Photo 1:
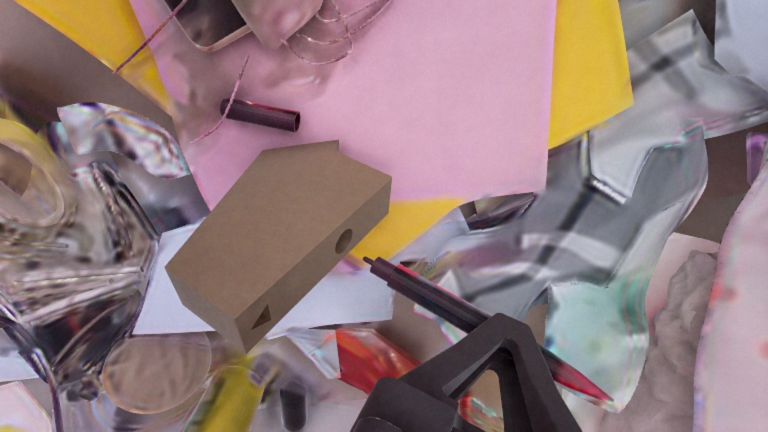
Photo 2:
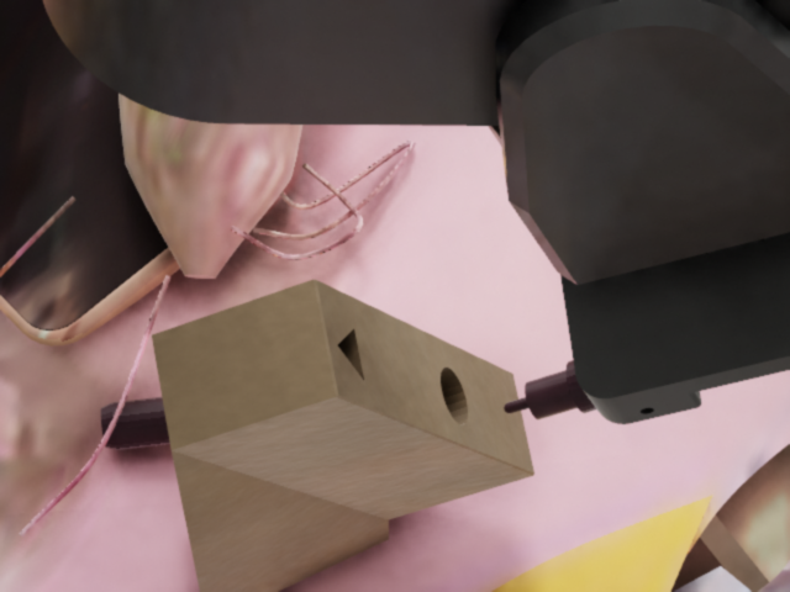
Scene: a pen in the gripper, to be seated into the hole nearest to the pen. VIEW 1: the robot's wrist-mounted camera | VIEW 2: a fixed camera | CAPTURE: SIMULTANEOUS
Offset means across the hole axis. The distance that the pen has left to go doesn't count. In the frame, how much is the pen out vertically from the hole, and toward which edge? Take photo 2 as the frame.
6.3 mm, toward the bottom edge
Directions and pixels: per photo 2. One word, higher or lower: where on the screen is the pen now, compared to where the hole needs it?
lower
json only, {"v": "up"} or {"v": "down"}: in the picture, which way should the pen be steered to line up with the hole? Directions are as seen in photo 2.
{"v": "up"}
